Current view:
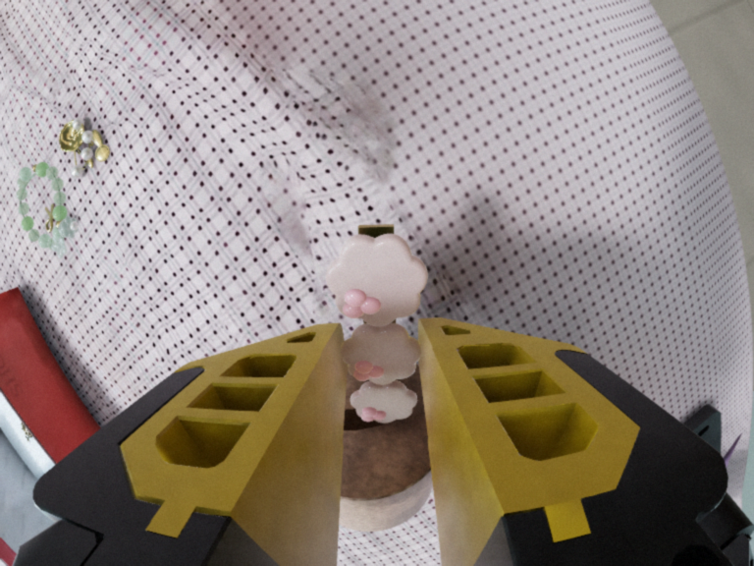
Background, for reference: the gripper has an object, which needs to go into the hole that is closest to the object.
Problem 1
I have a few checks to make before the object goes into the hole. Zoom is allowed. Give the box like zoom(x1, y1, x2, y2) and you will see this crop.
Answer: zoom(290, 230, 520, 460)
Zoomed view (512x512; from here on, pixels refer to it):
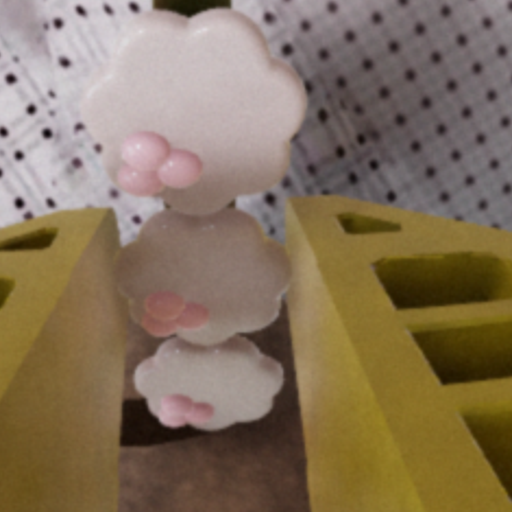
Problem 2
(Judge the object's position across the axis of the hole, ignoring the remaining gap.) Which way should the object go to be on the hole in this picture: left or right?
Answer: left
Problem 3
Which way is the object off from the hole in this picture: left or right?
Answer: right
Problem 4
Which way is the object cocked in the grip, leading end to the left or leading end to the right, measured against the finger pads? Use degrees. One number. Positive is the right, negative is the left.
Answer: -2
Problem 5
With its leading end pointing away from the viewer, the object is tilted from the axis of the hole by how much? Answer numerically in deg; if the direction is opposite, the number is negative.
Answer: 0
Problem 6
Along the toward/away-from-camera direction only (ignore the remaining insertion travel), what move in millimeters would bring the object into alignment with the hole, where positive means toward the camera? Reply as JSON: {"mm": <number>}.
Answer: {"mm": -3.8}
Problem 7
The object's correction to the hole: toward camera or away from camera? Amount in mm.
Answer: Away from camera, 3.8 mm.
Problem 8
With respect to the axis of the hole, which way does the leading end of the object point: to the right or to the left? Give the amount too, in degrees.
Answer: 0 degrees
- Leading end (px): (211, 424)
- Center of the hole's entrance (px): (159, 414)
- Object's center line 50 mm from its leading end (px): (199, 176)
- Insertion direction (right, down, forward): [0.04, 0.74, 0.67]
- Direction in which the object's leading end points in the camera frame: [0.04, 0.74, 0.67]
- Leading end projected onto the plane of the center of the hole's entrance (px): (211, 432)
